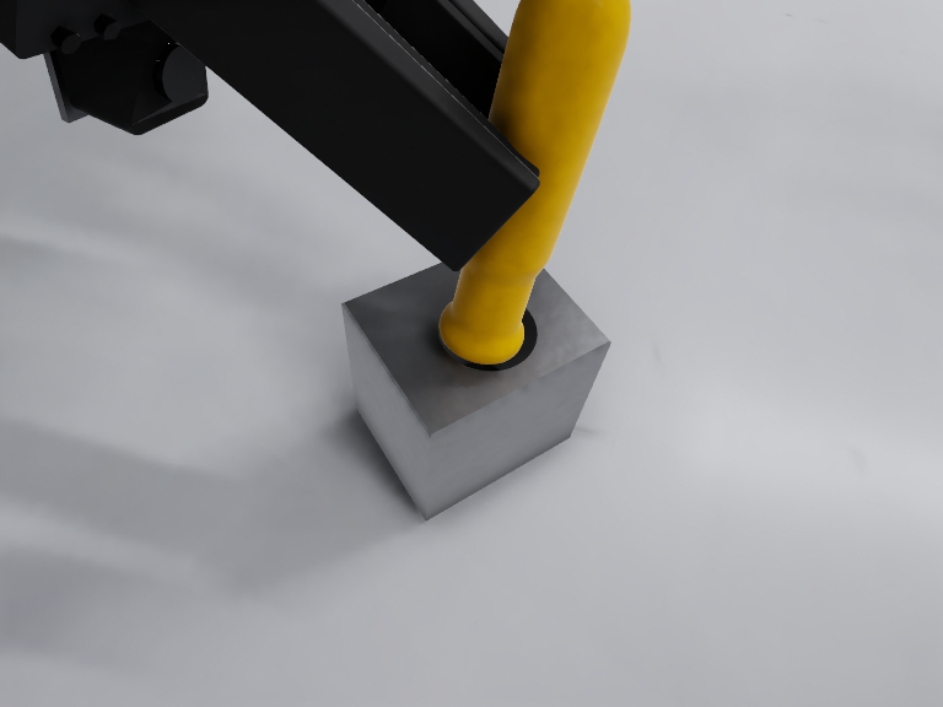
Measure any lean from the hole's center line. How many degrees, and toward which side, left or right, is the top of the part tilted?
6 degrees, right
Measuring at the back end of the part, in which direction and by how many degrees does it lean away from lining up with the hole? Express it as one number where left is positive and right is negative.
-6°
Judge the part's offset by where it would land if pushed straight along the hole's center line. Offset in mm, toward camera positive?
4.0 mm
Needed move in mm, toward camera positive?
-4.0 mm
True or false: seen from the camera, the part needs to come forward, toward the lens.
False
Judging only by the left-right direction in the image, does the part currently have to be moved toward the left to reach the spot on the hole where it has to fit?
No
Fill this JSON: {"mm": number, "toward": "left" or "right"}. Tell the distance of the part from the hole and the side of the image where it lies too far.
{"mm": 1.6, "toward": "left"}
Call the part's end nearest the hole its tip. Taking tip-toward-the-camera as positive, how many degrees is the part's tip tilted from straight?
9 degrees
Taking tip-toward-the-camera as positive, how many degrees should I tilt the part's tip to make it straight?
-9 degrees
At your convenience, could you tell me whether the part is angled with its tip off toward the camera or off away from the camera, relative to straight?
Toward
